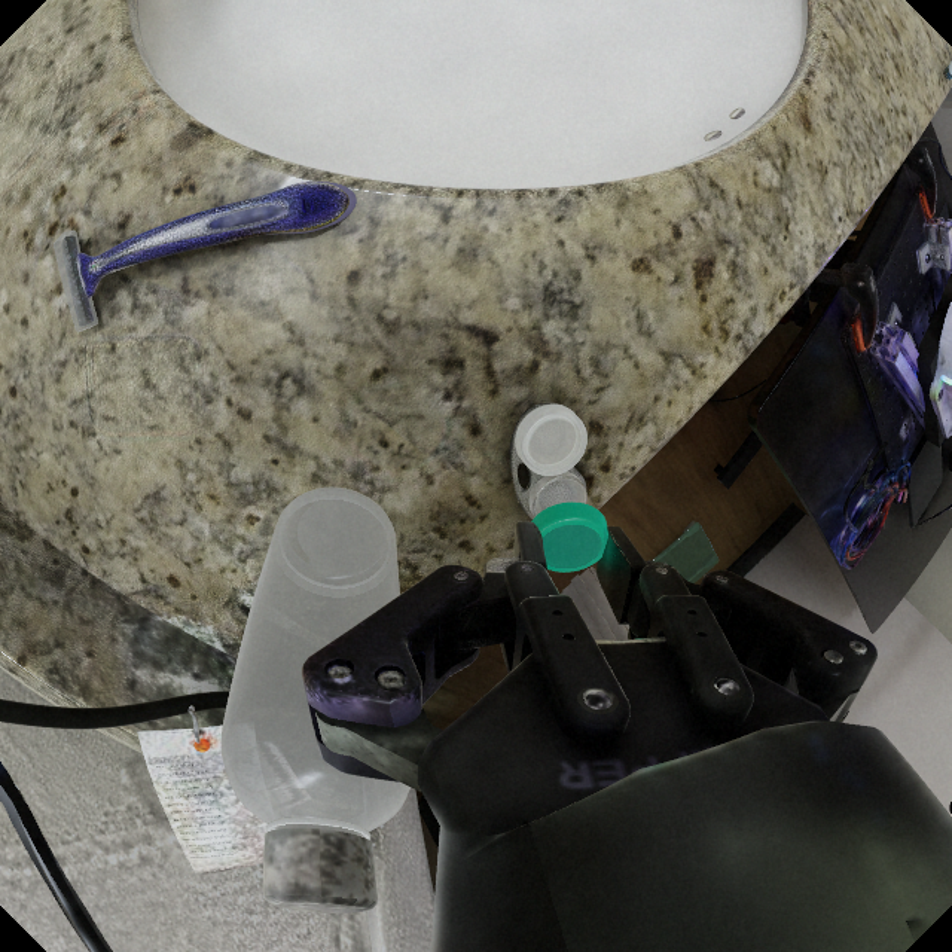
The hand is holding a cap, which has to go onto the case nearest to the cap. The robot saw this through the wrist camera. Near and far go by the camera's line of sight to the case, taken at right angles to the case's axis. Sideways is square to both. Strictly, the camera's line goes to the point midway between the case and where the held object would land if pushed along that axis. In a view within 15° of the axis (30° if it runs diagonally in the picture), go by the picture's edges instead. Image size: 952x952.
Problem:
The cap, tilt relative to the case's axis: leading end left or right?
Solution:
right
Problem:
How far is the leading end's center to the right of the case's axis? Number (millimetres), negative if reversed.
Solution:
-4.4
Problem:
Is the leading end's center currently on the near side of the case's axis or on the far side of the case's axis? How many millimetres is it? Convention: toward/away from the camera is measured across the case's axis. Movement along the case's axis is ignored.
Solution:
near side, 13.9 mm
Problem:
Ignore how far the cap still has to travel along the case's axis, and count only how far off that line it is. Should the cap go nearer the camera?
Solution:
No
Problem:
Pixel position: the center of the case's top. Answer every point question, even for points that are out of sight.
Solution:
x=560, y=502
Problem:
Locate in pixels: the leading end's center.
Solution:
x=567, y=531
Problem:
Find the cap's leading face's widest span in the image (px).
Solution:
80 px
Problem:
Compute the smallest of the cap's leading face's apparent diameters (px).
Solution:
56 px
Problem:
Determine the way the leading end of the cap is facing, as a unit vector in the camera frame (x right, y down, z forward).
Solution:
[0.04, -0.62, 0.79]
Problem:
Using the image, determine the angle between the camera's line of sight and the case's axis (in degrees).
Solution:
39°
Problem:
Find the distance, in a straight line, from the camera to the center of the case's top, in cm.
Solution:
20.8 cm
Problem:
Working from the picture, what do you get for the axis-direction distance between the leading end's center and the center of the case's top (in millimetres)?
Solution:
34.3 mm
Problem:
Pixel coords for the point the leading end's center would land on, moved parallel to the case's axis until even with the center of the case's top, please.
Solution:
x=539, y=488
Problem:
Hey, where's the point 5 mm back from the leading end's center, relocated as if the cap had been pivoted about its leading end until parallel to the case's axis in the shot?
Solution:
x=572, y=539
